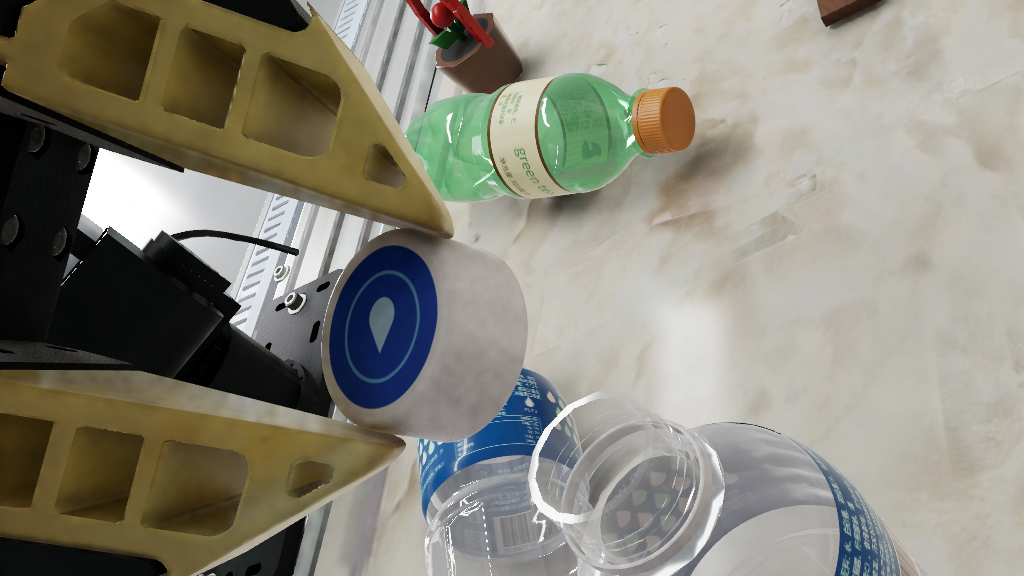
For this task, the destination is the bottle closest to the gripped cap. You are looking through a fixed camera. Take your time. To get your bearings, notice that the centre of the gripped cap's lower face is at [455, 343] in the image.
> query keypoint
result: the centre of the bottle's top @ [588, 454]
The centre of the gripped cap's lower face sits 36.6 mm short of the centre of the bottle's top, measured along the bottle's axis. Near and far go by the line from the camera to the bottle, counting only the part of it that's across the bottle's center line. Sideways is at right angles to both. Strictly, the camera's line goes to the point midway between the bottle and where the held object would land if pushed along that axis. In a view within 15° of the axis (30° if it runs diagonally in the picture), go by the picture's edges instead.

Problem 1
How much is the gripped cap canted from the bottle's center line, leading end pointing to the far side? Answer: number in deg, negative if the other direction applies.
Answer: 10
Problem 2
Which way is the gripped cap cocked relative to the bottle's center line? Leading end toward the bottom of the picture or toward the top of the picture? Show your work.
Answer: Leading end at [455, 343]
10 mm back along its center line: [407, 332]
If it were straight, that would be at [414, 308]
The difference has a component of 22.9 px toward the bottom of the picture
At about 6.68 px/mm, that's 22.9 / 6.68 = 3.4 mm
Its back end leans asin(3.4 / 10) = 20° that way, so its leading end points toward the top of the picture
Answer: Up
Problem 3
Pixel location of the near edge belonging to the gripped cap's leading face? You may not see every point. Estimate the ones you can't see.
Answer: [515, 387]
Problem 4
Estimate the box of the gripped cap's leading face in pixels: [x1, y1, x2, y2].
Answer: [390, 247, 528, 442]
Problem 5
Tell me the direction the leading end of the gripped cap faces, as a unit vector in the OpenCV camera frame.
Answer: [0.68, 0.21, 0.71]
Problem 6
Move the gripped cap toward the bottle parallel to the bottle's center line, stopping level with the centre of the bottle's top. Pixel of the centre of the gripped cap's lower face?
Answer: [581, 452]
